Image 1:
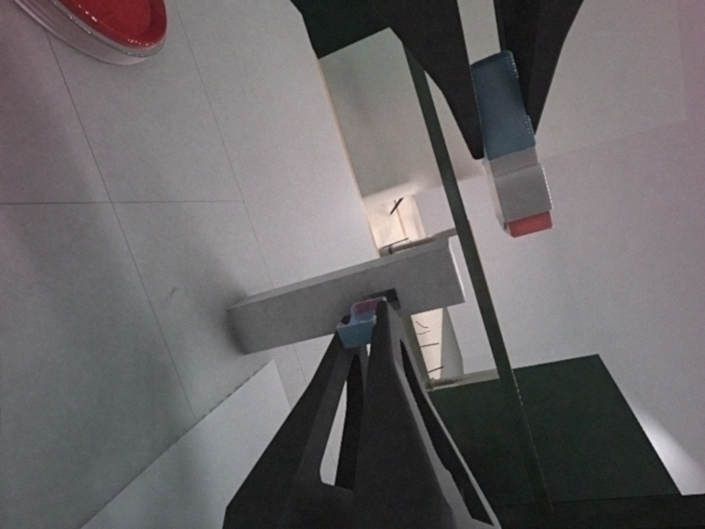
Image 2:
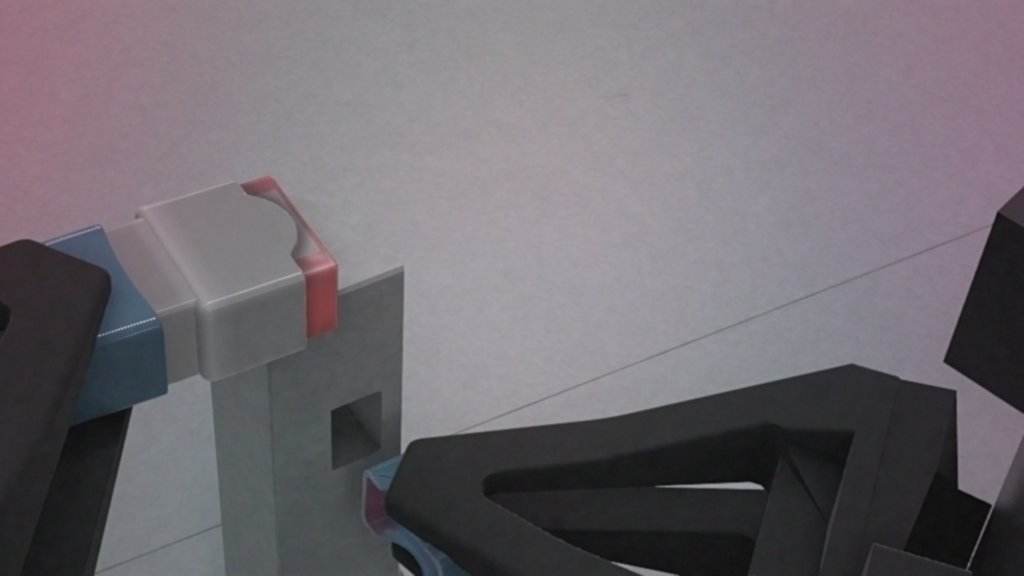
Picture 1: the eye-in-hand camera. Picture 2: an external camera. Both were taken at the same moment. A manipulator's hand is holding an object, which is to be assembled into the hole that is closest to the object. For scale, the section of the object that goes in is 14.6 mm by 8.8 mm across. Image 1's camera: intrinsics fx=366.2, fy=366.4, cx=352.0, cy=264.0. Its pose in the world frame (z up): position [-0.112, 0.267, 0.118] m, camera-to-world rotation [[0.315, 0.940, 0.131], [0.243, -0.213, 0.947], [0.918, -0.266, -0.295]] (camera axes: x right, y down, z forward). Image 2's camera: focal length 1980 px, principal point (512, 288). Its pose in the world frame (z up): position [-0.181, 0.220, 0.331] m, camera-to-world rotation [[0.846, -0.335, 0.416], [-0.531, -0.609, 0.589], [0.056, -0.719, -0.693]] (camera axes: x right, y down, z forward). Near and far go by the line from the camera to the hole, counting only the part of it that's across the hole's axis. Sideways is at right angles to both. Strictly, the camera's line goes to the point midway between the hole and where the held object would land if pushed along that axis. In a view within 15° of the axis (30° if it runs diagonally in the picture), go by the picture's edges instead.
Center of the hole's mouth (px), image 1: (381, 302)
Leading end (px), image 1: (373, 309)
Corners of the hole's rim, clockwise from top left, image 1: (361, 296), (394, 287), (401, 308), (368, 316)
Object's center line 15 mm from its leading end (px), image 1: (364, 325)
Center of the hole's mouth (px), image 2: (356, 430)
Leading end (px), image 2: (383, 482)
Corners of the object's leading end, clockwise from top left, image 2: (363, 467), (406, 444), (402, 496), (360, 519)
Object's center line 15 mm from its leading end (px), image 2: (434, 544)
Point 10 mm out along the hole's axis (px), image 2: (385, 469)
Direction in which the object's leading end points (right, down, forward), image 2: [-0.59, -0.63, 0.51]
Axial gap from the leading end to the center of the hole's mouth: 11.4 mm
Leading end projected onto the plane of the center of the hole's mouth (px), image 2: (350, 437)
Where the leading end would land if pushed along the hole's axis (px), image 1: (377, 300)
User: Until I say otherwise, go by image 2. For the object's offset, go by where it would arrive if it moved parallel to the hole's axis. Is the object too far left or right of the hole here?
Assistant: left
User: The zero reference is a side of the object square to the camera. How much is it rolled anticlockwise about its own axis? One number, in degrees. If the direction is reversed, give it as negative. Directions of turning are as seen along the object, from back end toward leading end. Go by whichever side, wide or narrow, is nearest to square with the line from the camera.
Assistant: -24
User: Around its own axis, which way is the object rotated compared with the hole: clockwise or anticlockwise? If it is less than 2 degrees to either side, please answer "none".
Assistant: none
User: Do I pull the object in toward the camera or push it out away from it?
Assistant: Pull it in toward the camera, 0.7 mm.
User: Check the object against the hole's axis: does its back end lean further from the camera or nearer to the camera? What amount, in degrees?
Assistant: 5 degrees further
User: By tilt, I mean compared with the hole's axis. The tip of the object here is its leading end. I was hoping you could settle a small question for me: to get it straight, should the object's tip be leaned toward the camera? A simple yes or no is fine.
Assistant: No
